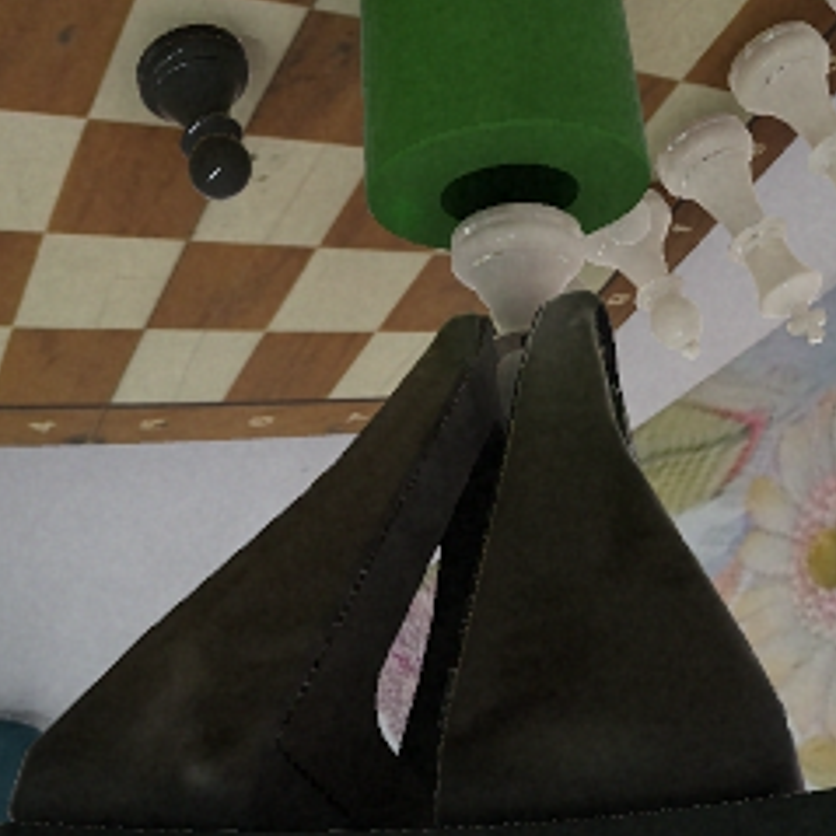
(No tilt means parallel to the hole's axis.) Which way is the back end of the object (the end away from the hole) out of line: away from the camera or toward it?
Toward it

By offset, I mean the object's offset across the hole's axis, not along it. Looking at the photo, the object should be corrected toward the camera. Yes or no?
Yes

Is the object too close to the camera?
No.
